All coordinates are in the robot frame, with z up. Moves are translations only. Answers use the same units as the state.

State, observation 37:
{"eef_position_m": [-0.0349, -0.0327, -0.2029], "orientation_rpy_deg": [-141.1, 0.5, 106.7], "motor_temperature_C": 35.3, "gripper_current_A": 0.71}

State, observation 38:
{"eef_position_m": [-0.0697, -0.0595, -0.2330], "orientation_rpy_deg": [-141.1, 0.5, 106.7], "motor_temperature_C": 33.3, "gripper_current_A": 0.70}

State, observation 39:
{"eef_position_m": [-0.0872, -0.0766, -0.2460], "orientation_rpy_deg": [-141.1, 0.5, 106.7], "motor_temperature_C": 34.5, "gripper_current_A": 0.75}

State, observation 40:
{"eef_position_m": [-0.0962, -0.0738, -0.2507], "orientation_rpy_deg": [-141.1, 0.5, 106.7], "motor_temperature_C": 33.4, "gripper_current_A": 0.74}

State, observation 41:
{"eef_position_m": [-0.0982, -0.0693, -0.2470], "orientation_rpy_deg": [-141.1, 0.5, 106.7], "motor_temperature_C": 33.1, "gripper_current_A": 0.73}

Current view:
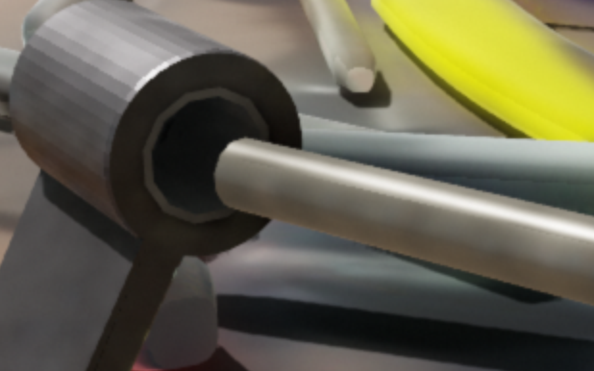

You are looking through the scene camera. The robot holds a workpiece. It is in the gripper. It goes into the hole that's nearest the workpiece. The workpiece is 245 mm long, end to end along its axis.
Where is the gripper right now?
[-0.0982, -0.0693, -0.2470]
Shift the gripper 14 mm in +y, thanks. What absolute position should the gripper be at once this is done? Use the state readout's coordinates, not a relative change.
[-0.0982, -0.0553, -0.2470]
